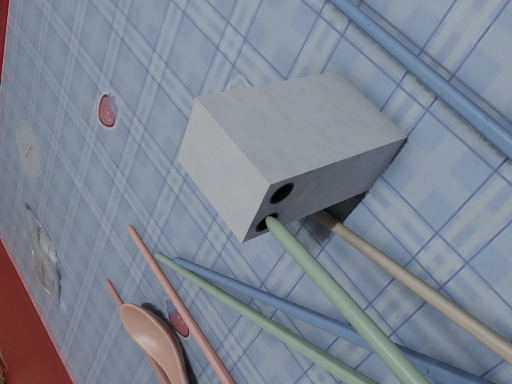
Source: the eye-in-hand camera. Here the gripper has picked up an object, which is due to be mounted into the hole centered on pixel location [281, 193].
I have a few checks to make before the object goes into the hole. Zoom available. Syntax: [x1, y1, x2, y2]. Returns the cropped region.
[220, 170, 330, 280]
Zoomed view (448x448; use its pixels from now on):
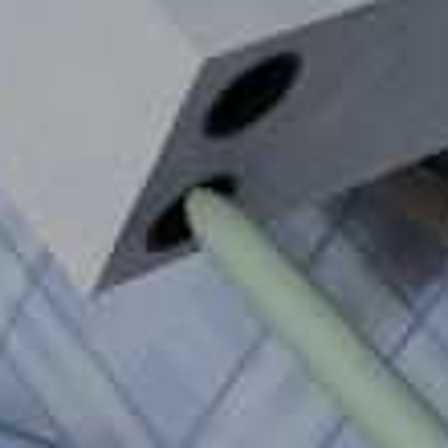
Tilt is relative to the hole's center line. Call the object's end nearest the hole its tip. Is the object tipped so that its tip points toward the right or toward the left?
Its tip points toward the left.
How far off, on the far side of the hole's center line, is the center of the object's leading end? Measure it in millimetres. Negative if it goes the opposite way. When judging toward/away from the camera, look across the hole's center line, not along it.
+4
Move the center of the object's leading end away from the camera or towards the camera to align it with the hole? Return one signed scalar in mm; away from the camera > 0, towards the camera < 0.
-4
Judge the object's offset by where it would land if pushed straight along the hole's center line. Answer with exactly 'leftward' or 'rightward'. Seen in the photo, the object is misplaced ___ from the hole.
leftward
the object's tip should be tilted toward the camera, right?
yes
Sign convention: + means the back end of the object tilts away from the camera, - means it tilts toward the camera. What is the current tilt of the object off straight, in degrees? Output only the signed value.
-3.6
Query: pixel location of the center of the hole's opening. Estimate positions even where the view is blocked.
(252, 96)
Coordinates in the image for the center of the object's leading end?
(190, 192)
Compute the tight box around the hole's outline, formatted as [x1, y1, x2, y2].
[209, 58, 293, 133]
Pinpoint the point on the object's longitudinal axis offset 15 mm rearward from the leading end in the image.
(303, 316)
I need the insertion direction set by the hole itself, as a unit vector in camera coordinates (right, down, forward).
[-0.58, -0.70, 0.42]
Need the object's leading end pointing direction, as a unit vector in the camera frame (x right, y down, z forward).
[-0.59, -0.65, 0.48]
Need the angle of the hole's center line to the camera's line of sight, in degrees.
67.1
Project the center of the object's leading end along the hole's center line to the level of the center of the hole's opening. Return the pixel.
(180, 179)
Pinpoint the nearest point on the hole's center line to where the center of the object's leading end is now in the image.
(262, 109)
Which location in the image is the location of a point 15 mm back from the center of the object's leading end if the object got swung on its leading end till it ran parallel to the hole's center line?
(299, 325)
